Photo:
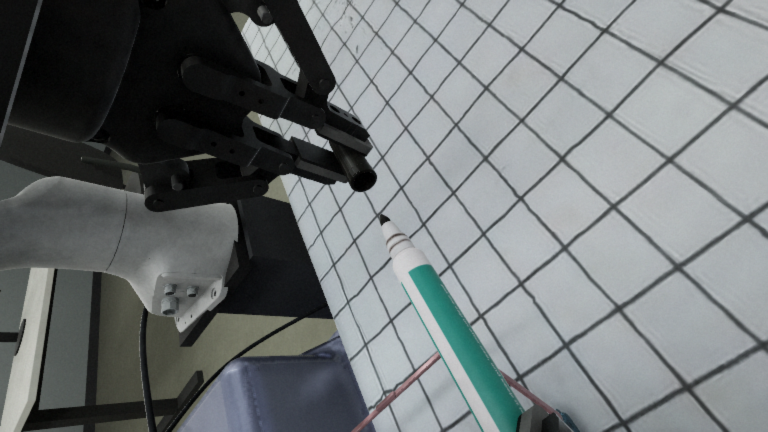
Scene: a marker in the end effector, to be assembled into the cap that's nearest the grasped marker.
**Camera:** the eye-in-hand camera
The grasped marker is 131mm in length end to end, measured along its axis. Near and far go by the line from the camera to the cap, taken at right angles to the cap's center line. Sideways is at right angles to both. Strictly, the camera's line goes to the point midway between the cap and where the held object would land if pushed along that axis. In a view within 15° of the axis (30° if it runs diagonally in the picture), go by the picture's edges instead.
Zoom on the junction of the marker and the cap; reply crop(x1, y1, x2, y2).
crop(310, 140, 430, 260)
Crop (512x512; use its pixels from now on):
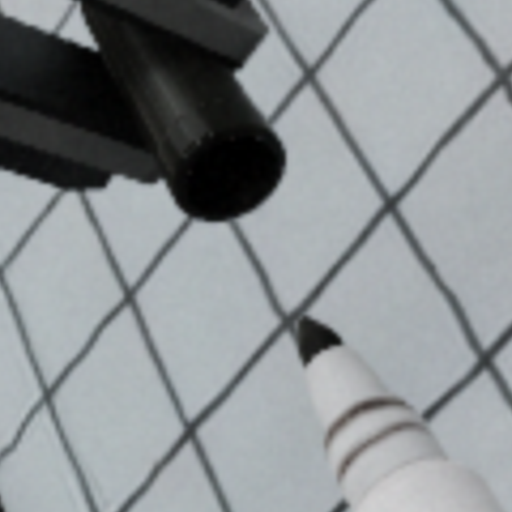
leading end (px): [303, 320]
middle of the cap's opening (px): [231, 176]
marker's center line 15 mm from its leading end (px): [356, 408]
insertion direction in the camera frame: [-0.39, -0.66, 0.64]
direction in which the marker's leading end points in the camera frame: [-0.40, -0.67, 0.62]
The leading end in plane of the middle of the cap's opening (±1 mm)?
no
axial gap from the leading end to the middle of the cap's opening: 29.6 mm
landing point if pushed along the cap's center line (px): [214, 169]
